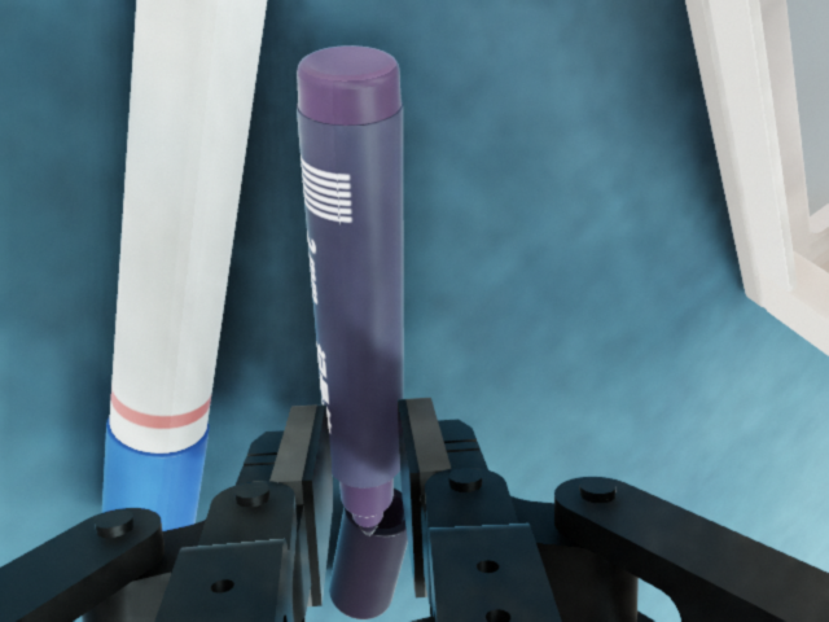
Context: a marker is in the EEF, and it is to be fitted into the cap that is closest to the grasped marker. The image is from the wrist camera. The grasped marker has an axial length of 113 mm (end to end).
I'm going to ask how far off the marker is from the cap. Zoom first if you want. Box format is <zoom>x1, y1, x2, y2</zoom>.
<zoom>260, 400, 470, 610</zoom>
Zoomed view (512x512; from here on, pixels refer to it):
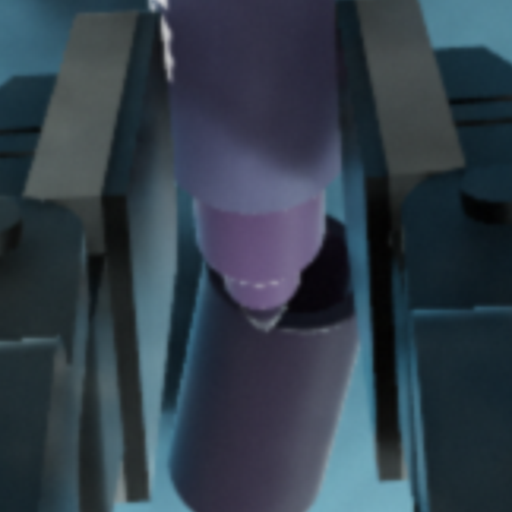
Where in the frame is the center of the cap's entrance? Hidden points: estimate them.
(292, 263)
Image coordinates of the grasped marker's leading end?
(264, 324)
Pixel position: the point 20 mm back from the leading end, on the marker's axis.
(258, 185)
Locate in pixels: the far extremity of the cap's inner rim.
(301, 220)
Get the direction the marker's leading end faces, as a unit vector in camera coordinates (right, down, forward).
[-0.01, 0.80, 0.60]
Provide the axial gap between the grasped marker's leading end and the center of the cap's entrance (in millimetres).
0.8
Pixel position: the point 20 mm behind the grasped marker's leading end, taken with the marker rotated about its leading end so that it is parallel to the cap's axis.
(298, 171)
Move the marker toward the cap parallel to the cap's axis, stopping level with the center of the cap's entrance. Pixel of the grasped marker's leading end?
(263, 329)
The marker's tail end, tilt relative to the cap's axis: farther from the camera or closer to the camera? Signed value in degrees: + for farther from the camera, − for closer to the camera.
-7
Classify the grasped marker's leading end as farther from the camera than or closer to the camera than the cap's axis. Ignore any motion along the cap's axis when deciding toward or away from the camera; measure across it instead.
Closer
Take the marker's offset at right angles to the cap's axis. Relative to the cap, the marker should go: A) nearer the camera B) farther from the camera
B
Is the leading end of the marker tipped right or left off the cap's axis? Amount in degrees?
9° right
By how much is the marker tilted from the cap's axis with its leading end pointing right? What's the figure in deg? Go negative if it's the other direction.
9
